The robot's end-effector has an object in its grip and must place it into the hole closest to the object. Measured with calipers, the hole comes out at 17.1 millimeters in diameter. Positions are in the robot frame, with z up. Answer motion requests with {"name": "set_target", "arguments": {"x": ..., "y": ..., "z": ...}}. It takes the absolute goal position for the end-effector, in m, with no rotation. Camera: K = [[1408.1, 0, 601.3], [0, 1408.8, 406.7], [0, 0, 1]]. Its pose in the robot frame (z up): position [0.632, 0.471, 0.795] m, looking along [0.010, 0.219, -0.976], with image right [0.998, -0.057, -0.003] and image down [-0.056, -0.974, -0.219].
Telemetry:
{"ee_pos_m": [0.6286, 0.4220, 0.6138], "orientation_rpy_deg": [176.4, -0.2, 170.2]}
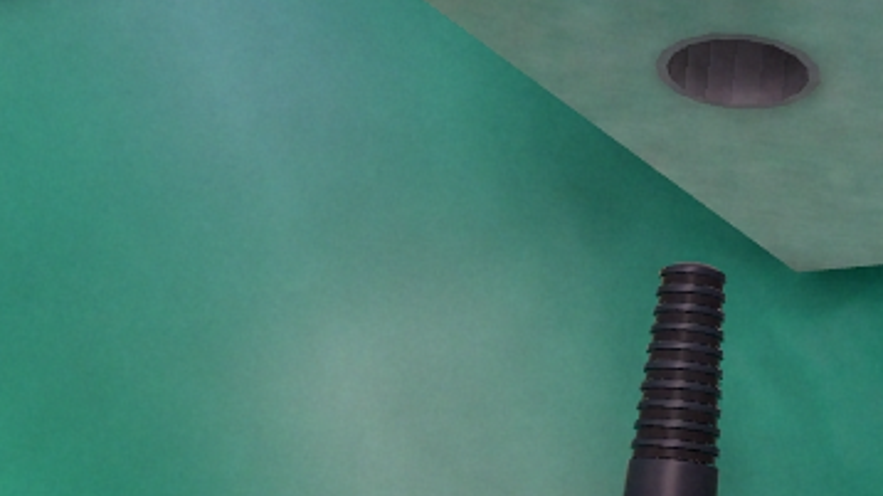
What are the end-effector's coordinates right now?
[0.6286, 0.4220, 0.6138]
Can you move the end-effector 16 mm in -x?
{"name": "set_target", "arguments": {"x": 0.6126, "y": 0.4220, "z": 0.6138}}
